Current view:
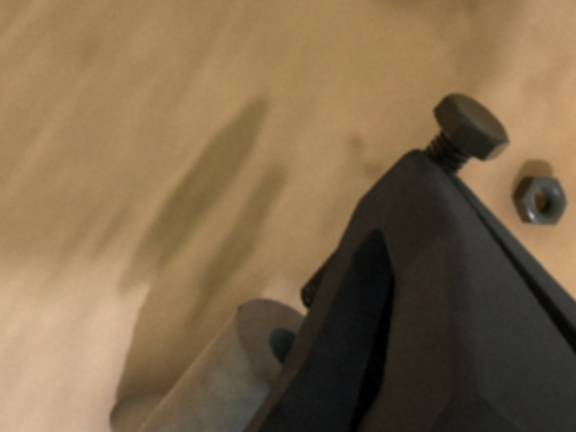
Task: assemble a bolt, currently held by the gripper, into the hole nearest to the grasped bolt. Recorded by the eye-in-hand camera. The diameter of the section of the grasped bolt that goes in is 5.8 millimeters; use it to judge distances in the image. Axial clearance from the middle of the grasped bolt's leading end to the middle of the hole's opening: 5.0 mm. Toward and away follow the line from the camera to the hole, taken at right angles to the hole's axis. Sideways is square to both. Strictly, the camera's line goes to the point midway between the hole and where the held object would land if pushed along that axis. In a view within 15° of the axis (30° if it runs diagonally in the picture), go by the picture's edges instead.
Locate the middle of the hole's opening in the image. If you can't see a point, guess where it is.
[293, 352]
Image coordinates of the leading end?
[313, 302]
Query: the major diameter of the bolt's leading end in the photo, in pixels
38
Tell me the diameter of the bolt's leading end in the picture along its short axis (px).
20
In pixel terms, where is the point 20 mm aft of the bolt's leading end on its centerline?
[390, 217]
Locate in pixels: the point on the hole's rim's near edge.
[282, 365]
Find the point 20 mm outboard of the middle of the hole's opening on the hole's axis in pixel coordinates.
[372, 261]
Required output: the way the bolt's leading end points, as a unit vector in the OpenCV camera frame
[-0.55, 0.75, 0.38]
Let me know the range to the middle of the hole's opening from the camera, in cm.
14.7 cm
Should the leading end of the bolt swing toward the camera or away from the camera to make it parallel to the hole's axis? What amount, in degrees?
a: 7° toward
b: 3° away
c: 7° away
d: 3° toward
d
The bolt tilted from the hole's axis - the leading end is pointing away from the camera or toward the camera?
Away
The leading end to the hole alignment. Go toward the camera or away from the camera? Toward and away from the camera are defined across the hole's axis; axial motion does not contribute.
Toward
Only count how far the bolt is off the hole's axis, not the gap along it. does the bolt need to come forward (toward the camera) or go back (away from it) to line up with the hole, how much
forward, 6.3 mm
